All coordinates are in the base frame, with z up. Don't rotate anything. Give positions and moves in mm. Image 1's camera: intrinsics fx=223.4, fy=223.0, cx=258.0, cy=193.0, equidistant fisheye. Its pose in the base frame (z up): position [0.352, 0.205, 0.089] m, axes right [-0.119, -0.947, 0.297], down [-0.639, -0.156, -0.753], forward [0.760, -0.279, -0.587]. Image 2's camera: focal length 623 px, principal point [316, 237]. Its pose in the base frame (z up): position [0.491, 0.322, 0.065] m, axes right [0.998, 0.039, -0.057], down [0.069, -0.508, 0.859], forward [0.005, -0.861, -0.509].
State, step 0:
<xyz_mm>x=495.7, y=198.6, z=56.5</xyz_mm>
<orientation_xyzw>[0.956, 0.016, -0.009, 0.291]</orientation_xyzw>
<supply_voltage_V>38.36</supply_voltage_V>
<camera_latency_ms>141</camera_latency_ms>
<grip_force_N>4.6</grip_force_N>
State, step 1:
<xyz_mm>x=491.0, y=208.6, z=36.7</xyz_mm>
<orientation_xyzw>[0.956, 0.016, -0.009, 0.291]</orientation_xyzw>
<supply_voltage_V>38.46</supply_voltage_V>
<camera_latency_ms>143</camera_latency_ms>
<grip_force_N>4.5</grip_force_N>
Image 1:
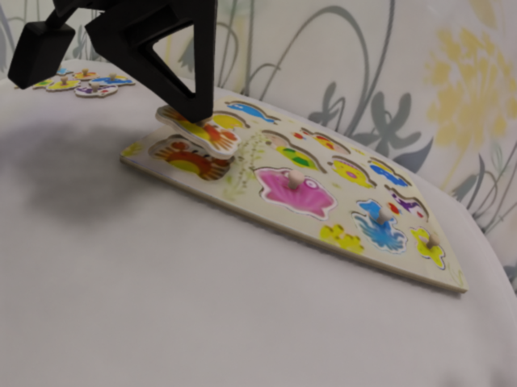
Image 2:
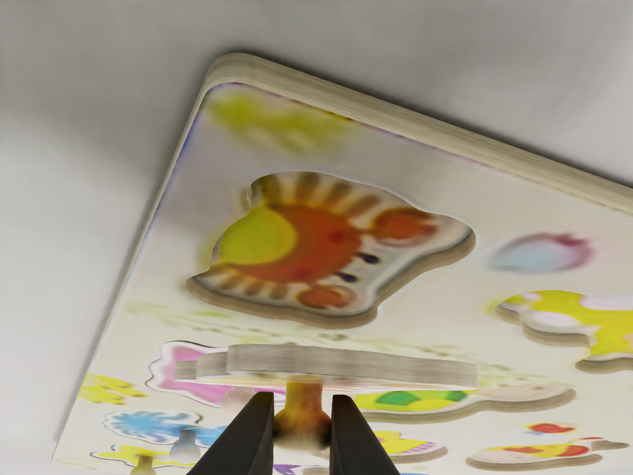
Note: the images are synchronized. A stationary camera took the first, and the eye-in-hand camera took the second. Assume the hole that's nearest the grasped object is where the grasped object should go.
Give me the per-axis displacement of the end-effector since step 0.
x=-4.7, y=10.0, z=-19.8
